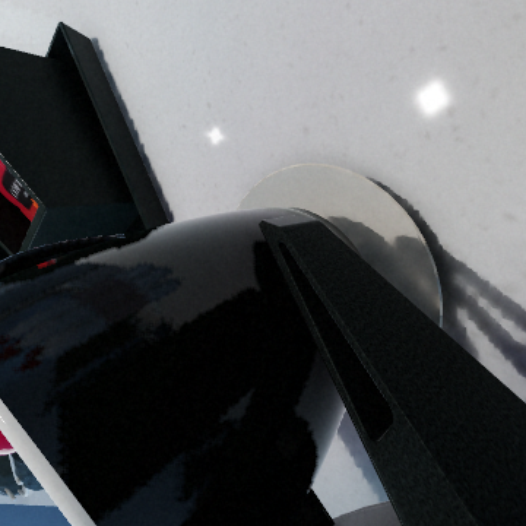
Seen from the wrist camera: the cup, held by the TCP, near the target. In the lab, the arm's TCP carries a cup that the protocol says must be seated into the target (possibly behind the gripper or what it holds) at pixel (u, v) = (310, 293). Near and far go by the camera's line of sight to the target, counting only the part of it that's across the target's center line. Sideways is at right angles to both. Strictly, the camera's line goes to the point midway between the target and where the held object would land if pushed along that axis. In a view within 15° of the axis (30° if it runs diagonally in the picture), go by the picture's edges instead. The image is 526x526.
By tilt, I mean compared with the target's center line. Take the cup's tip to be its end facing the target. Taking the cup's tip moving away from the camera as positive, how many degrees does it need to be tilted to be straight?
9°

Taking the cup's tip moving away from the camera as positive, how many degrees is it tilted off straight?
-9°

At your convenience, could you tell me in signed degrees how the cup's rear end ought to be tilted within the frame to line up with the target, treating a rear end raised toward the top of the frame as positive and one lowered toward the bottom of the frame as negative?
+11°

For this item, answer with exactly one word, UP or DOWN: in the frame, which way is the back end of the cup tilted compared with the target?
DOWN

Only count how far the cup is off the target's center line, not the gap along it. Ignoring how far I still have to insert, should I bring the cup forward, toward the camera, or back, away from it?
I should bring it back.

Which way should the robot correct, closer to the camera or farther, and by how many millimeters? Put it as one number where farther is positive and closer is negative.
+10.5 mm

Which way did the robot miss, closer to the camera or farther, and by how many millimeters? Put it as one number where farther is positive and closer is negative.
-10.5 mm

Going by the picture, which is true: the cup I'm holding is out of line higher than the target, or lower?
higher

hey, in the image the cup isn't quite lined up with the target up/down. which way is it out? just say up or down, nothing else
up
